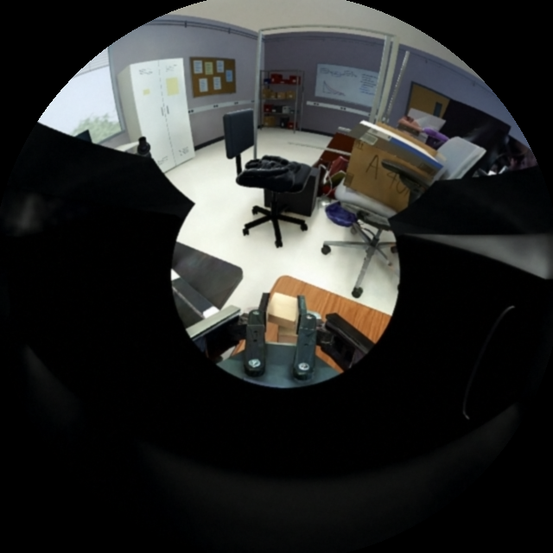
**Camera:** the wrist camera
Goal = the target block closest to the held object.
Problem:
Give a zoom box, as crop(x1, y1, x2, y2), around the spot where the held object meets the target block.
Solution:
crop(240, 270, 340, 370)
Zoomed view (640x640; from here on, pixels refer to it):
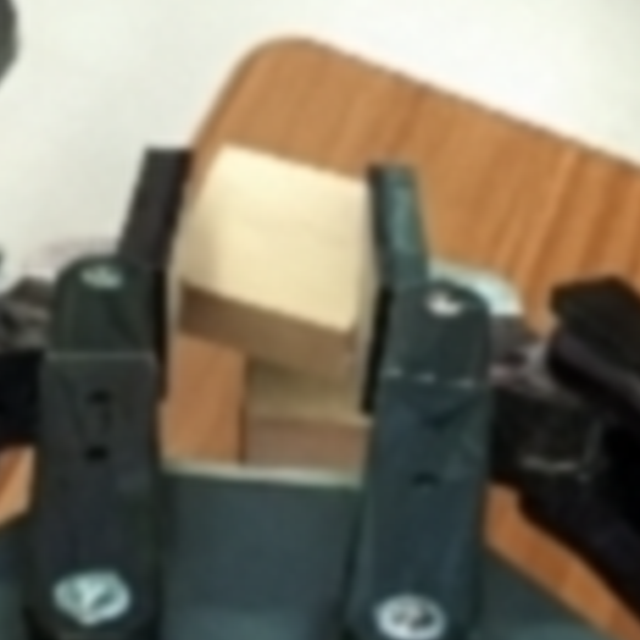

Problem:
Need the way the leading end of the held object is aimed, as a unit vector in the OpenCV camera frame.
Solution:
[-0.03, 0.73, 0.68]

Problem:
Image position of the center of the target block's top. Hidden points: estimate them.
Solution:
(336, 336)

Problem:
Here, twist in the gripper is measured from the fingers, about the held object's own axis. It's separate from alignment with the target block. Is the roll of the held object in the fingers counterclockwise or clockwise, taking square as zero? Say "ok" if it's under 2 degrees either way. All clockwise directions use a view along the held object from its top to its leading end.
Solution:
clockwise

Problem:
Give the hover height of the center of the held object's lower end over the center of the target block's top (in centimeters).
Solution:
1.0 cm

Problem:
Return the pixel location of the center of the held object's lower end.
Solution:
(278, 286)

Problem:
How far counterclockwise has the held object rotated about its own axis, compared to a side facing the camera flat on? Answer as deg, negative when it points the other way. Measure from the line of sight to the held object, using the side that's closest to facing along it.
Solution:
-13

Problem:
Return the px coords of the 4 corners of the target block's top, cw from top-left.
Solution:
(255, 250), (425, 263), (423, 427), (240, 414)

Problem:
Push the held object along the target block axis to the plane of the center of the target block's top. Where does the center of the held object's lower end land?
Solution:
(275, 312)

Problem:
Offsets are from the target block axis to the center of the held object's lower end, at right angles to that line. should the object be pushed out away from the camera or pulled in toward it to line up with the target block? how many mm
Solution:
pulled in toward the camera, 3 mm

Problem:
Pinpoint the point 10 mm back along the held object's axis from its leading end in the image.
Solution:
(281, 249)

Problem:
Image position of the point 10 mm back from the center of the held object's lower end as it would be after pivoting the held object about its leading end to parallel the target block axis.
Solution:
(281, 258)

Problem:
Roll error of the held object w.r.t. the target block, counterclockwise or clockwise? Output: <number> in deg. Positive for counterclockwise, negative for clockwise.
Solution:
-14

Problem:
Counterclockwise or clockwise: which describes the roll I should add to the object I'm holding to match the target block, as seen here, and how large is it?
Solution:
Counterclockwise, 14°.

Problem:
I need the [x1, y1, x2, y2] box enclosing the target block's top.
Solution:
[240, 250, 425, 427]

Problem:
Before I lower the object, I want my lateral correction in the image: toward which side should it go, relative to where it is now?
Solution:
The right.

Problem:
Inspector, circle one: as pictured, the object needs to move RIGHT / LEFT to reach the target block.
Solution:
Right

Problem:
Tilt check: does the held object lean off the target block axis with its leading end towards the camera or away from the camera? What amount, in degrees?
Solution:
towards, 10 degrees

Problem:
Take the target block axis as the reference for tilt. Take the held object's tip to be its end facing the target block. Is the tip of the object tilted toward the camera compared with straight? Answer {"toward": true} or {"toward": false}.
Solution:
{"toward": true}

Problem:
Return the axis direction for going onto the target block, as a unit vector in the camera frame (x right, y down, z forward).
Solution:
[-0.02, 0.61, 0.79]
